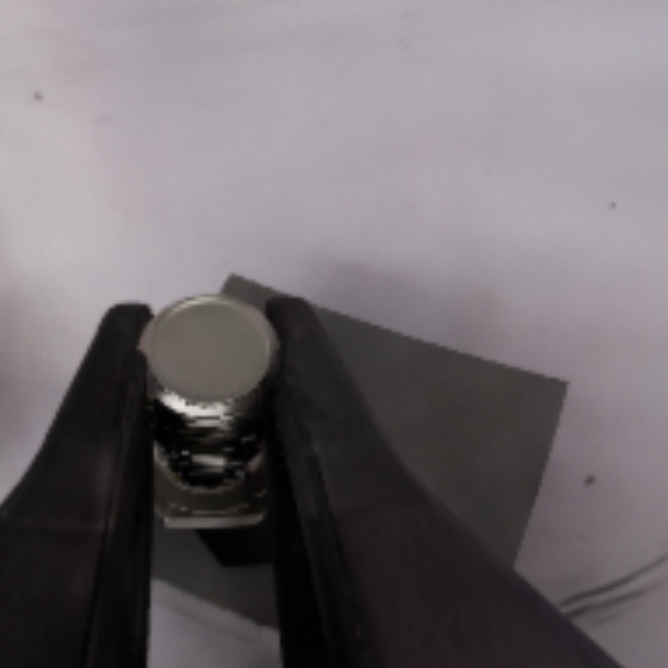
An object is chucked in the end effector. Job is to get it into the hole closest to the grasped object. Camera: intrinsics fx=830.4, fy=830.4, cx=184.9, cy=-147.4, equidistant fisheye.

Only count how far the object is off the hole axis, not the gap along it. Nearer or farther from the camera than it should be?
farther

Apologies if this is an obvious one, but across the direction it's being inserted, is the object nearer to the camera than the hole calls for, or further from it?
further

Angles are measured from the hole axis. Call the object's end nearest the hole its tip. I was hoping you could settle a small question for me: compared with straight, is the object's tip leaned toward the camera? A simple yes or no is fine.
No

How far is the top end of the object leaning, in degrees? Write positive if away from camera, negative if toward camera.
-4°

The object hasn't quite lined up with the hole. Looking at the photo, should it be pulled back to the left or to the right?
It should be pulled back to the right.
